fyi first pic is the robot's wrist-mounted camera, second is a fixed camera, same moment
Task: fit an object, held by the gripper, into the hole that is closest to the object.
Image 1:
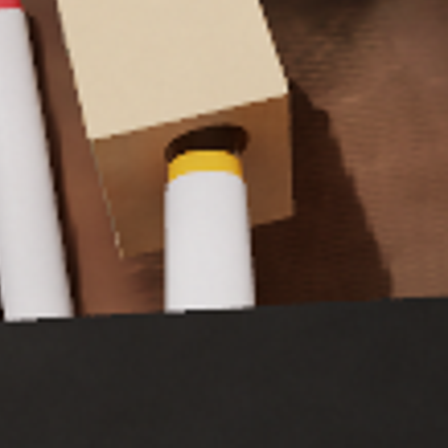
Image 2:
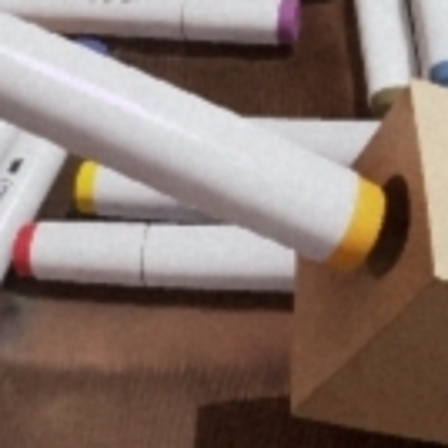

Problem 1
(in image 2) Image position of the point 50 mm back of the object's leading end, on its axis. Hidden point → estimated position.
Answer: [88, 104]

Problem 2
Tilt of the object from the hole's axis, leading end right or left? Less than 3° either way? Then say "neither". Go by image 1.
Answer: right

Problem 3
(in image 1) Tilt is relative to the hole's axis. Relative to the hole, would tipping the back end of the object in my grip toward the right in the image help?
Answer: Yes

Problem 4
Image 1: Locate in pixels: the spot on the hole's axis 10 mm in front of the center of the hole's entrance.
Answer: [219, 189]

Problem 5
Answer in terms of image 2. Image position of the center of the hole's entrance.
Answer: [387, 226]

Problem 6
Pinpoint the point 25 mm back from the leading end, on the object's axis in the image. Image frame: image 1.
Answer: [209, 278]

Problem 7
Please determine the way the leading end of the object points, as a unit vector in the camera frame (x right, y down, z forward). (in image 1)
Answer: [-0.09, -0.79, 0.60]

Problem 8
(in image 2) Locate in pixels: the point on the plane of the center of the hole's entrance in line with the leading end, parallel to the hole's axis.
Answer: [376, 233]

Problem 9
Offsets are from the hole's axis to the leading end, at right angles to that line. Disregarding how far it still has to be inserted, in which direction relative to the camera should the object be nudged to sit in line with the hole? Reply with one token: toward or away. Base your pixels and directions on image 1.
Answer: toward

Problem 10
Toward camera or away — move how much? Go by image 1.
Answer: 3.6 mm toward the camera.

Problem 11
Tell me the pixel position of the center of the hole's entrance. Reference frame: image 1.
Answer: [207, 147]

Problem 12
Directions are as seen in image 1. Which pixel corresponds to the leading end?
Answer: [205, 166]

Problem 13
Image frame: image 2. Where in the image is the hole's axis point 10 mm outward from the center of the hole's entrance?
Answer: [332, 211]

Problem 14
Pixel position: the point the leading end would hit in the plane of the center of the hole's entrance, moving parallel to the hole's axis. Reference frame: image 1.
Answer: [202, 158]

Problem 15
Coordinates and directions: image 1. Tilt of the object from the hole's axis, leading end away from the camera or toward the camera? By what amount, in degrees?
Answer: away, 1.9°

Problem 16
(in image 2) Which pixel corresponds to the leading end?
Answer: [366, 230]

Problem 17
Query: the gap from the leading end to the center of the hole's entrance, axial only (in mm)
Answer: 1.9 mm

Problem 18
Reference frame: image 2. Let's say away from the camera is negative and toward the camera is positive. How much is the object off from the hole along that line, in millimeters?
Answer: -3.5 mm

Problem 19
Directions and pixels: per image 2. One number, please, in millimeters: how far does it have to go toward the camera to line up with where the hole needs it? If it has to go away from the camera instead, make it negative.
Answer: +3.5 mm
